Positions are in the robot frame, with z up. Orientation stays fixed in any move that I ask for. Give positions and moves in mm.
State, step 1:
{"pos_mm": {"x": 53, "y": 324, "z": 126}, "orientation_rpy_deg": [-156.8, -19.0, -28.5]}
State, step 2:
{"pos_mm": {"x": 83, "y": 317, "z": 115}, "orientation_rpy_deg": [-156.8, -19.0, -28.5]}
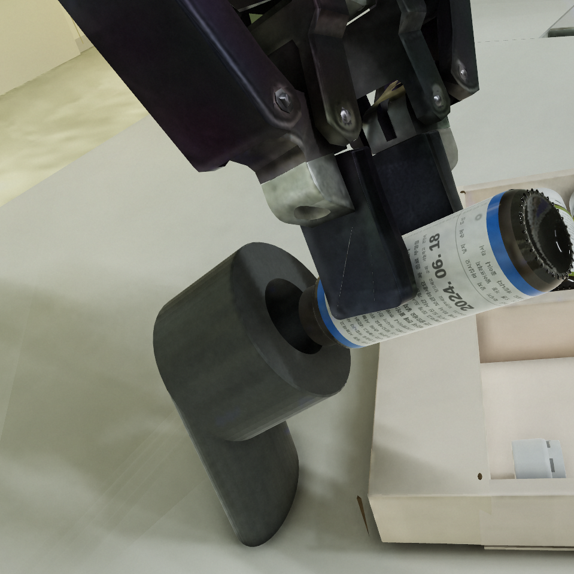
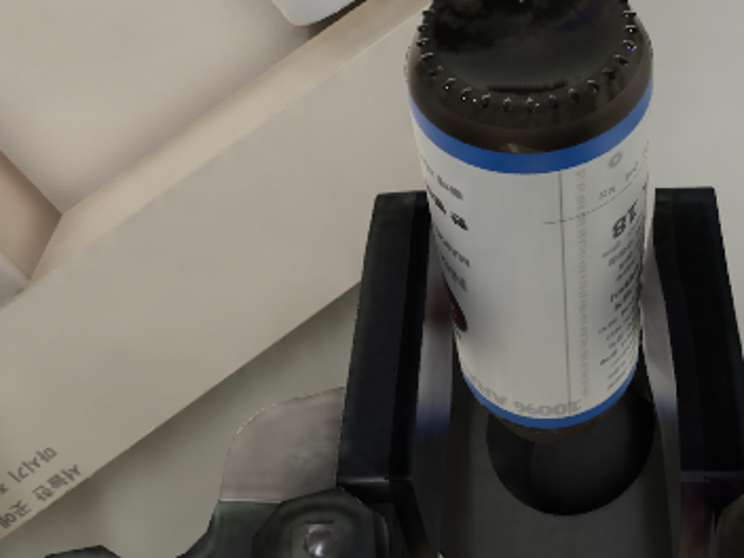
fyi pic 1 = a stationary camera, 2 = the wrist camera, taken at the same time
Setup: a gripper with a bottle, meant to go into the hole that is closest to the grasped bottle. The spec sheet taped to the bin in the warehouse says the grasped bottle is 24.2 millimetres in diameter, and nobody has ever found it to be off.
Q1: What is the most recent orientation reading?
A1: [-156.8, -19.0, -28.5]
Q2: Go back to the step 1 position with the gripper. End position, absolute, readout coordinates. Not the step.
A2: {"x": 53, "y": 324, "z": 126}
